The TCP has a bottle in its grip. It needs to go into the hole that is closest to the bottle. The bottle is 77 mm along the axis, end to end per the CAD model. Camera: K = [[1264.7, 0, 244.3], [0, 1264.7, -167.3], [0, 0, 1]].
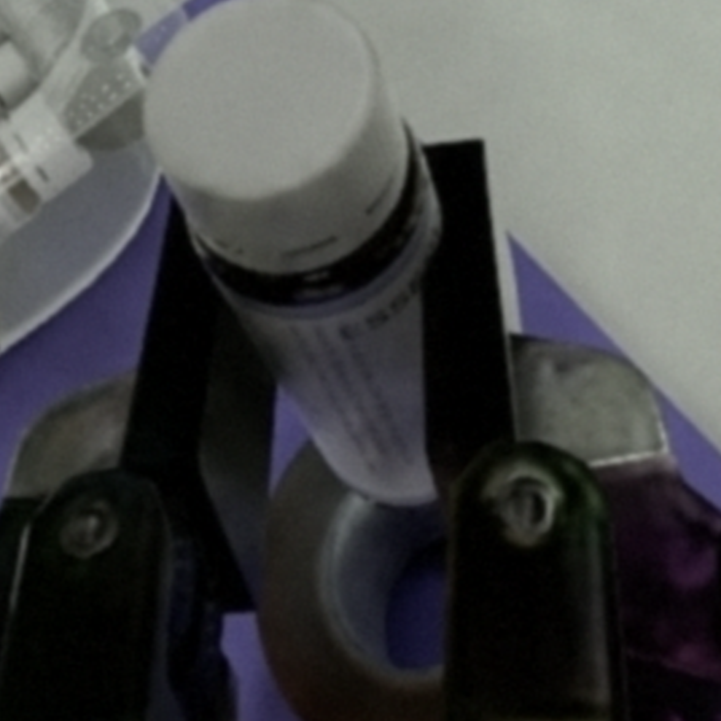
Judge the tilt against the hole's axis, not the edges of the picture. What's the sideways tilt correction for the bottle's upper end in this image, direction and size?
Left, 8°
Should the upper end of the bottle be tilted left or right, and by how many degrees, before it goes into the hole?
Left, 8 degrees
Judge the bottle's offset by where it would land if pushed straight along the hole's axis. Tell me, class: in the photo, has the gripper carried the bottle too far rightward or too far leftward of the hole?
It has carried it too far rightward.
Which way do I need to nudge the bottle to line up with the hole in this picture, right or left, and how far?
Left, 11 mm
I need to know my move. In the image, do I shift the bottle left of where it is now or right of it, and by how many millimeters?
Left of it, 11 mm
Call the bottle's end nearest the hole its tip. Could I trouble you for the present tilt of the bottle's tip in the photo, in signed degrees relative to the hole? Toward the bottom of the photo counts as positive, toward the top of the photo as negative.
-7°
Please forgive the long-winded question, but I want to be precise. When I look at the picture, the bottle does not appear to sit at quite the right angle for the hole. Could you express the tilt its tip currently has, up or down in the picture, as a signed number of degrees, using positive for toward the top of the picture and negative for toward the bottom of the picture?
+7°
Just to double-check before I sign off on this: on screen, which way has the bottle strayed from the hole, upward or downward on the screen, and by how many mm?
Upward, 2 mm
